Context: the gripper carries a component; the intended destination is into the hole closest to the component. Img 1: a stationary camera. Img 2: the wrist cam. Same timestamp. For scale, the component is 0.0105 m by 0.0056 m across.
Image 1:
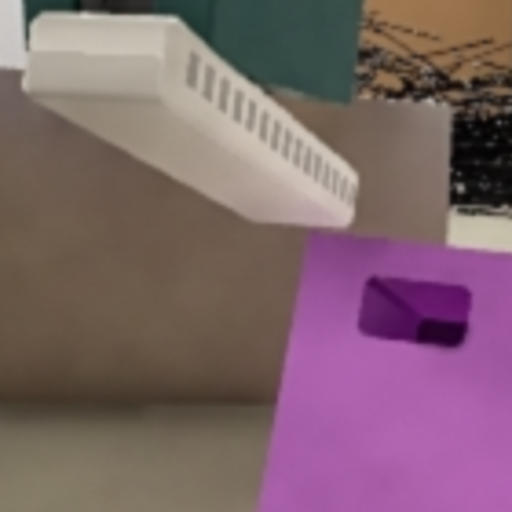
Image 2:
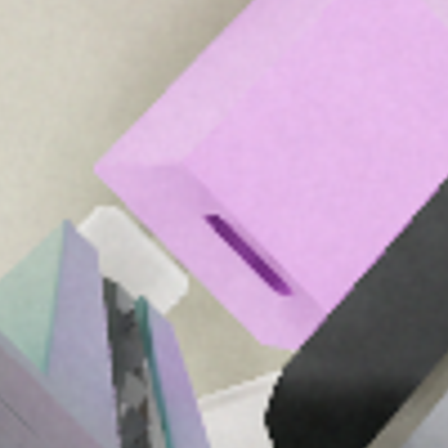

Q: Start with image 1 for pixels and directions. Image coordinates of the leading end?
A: (305, 196)
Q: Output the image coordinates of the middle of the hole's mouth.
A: (414, 311)
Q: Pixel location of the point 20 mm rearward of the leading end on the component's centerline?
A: (197, 122)
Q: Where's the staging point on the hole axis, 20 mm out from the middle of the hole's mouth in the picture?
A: (342, 253)
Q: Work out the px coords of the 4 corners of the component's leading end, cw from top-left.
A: (256, 164), (362, 171), (355, 230), (248, 222)
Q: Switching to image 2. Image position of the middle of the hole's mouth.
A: (248, 255)
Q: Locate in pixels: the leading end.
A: (148, 242)
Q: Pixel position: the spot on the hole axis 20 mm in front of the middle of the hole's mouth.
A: (107, 406)
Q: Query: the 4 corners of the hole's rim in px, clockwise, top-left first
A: (199, 215), (220, 215), (299, 297), (276, 294)
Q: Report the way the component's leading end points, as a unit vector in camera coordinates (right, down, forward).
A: [0.69, -0.72, 0.05]
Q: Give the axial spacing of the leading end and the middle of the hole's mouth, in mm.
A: 7.7
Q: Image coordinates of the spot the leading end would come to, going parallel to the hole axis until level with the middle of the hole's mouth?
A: (205, 182)
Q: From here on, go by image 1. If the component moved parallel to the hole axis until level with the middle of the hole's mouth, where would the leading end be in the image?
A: (334, 223)
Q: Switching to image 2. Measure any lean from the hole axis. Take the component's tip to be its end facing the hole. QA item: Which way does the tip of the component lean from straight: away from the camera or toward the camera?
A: The tip leans 4° toward the camera.
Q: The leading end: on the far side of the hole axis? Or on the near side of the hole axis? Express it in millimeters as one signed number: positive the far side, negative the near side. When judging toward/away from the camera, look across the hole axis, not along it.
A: -10.1
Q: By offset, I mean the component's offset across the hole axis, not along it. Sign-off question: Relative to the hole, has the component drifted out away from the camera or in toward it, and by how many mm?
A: In toward the camera, 10.1 mm
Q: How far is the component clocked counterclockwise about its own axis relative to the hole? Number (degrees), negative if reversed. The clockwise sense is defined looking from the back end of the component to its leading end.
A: 2
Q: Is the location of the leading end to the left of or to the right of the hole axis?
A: left
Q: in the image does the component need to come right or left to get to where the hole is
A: right
